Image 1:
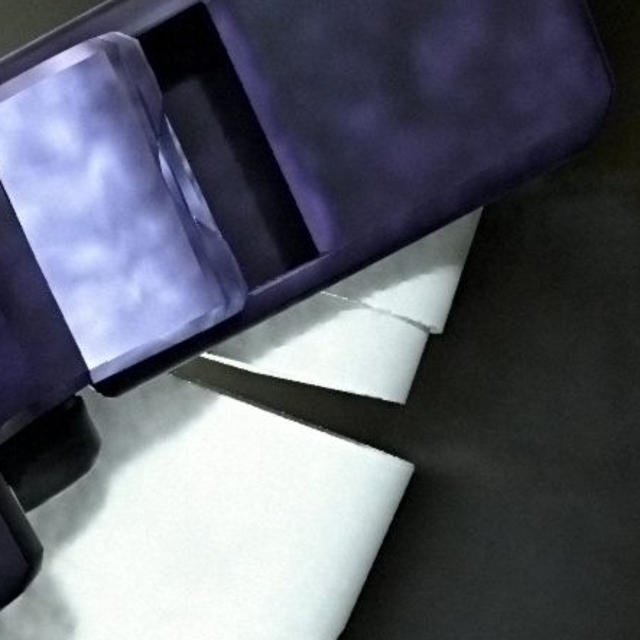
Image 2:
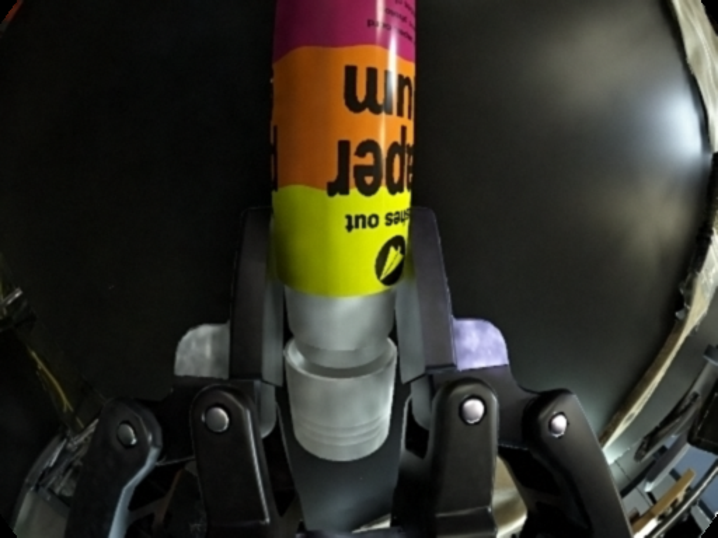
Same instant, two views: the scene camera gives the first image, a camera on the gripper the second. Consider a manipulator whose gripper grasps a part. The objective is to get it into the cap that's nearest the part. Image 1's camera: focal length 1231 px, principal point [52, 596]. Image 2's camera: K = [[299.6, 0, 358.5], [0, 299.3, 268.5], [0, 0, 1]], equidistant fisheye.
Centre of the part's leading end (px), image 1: [253, 372]
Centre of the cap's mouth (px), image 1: [238, 397]
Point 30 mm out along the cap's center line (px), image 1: [385, 27]
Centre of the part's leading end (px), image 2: [341, 339]
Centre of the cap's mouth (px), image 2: [340, 348]
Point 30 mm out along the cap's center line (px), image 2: [341, 236]
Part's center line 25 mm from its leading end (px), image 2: [340, 249]
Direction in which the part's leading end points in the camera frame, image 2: [-0.02, 0.93, 0.37]
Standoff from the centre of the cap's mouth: 2 mm
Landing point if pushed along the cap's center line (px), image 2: [341, 347]
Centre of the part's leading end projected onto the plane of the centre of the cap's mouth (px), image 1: [242, 399]

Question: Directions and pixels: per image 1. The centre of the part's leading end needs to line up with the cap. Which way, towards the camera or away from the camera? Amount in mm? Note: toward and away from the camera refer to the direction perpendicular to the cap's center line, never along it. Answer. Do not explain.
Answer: 0 mm

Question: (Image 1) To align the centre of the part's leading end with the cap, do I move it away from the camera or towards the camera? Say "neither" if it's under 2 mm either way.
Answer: neither

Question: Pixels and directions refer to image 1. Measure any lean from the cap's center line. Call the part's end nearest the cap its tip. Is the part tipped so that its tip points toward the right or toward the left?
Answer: Its tip points toward the right.

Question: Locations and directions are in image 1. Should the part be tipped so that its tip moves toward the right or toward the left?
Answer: Its tip should move toward the left.
